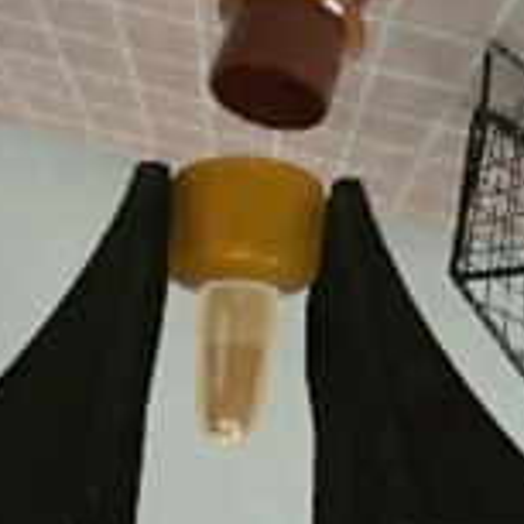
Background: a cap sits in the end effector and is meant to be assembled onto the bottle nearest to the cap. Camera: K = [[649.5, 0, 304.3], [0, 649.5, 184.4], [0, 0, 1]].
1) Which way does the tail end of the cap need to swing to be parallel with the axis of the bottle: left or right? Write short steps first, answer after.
Leading end at [248, 189]
30 mm back along its center line: [239, 333]
If it were straight, that would be at [206, 328]
The difference has a component of 32.5 px right
At about 5.27 px/mm, that's 32.5 / 5.27 = 6.2 mm
Its tail end leans asin(6.2 / 30) = 12° that way, so its leading end points left
Answer: left

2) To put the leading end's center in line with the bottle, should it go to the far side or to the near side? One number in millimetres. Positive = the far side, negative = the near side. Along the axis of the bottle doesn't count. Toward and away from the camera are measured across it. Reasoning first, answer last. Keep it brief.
Leading end at [248, 189], bottle at [267, 99]
Gap along the axis ≈ 12.7 mm
Pushed straight on, it lands at [264, 137]
Its miss has a component of 37.9 px to the far side
Scale that way ≈ 2.37 px/mm
Offset = 37.9 / 2.37 = 16.0 mm
Answer: -16.0
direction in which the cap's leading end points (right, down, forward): [0.02, -0.91, 0.41]
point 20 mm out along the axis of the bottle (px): [239, 189]
